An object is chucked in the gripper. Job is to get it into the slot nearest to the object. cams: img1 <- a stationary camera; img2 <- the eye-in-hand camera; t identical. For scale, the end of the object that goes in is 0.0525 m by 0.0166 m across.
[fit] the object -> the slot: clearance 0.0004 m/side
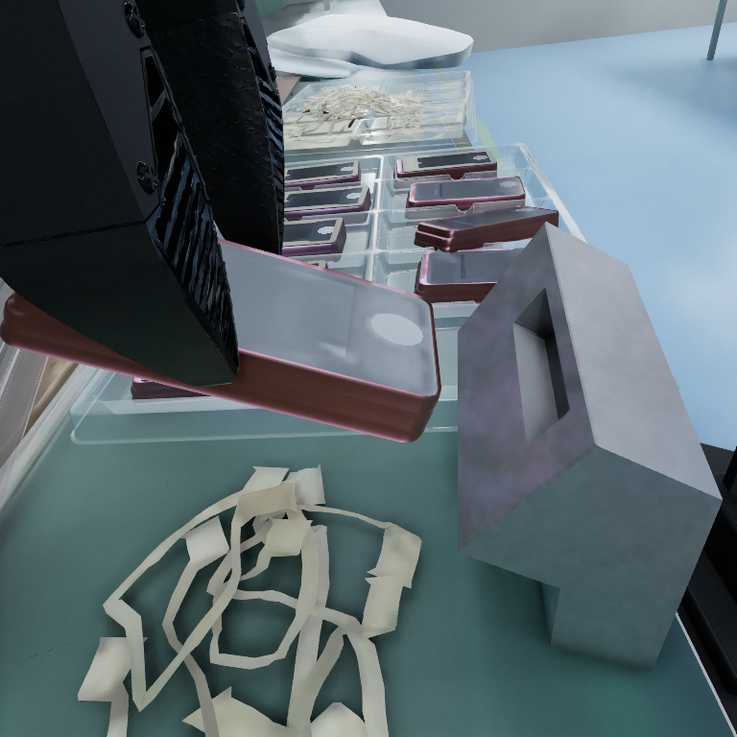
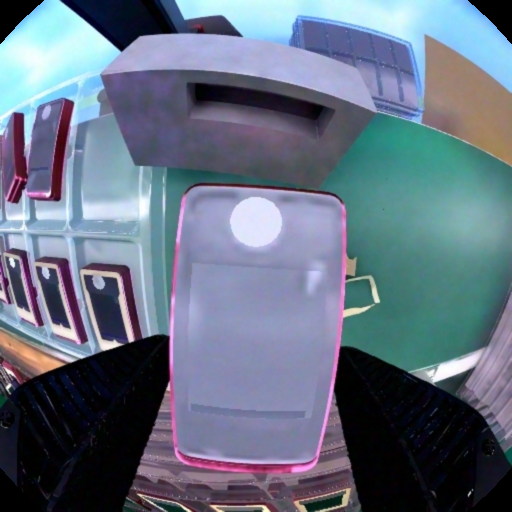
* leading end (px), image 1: [428, 366]
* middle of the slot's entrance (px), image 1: [536, 360]
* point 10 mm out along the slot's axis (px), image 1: [508, 347]
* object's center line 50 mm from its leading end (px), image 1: [258, 321]
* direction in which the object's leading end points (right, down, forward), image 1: [0.96, 0.25, 0.13]
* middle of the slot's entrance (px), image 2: [259, 109]
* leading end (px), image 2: [264, 194]
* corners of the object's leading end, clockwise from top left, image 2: [189, 181], [340, 192], [325, 207], [200, 199]
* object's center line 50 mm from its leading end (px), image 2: [254, 343]
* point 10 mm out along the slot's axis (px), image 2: [257, 126]
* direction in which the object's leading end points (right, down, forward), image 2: [0.07, -0.99, 0.11]
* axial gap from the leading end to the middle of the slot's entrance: 28.6 mm
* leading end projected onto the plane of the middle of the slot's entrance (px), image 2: [268, 136]
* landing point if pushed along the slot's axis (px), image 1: [511, 402]
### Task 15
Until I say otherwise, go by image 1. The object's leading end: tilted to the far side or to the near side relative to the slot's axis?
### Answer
near side
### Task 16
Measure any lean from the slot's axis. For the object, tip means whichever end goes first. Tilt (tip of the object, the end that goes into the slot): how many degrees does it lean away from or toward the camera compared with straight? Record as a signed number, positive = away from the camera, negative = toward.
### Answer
-4°
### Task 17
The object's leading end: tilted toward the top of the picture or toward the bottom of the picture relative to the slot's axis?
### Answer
up
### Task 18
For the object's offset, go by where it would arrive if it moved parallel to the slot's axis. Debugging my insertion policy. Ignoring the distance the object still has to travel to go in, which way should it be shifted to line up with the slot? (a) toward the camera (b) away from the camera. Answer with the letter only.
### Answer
a
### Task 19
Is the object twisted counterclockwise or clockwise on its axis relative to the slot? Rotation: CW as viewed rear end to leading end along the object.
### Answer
counterclockwise
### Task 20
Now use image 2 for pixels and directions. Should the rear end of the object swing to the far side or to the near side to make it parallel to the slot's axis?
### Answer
near side
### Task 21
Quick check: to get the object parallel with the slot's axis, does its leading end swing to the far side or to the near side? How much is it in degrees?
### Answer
far side, 10°
